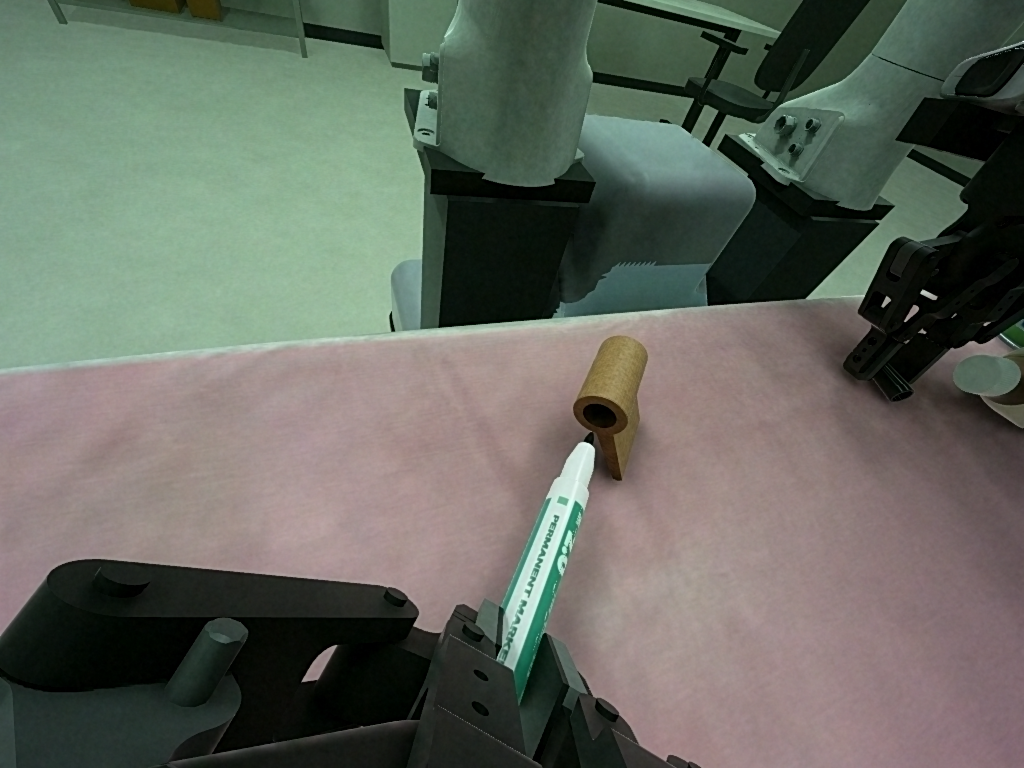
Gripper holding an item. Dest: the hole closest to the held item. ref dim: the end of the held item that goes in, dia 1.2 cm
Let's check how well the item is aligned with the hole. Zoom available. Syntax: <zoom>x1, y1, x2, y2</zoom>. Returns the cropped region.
<zoom>520, 360, 660, 500</zoom>
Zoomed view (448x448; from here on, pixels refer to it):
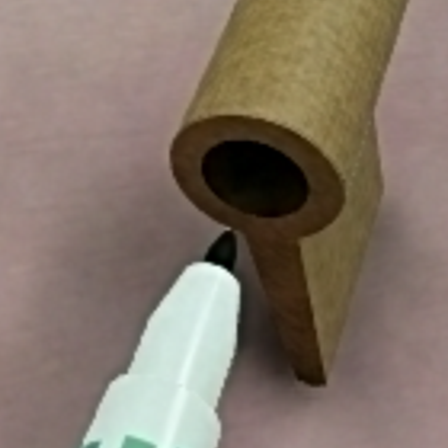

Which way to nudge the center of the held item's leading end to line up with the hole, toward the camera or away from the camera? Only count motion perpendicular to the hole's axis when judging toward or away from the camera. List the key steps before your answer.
Leading end at (229, 234), hole at (254, 179)
Gap along the axis ≈ 9.0 mm
Pushed straight in, it lands at (246, 190)
Its miss has a component of 13.2 px away from the camera
Scale that way ≈ 4.38 px/mm
Offset = 13.2 / 4.38 = 3.0 mm
So: toward
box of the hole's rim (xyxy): [201, 139, 309, 217]
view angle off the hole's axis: 49 degrees
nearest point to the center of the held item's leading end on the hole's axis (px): (237, 223)
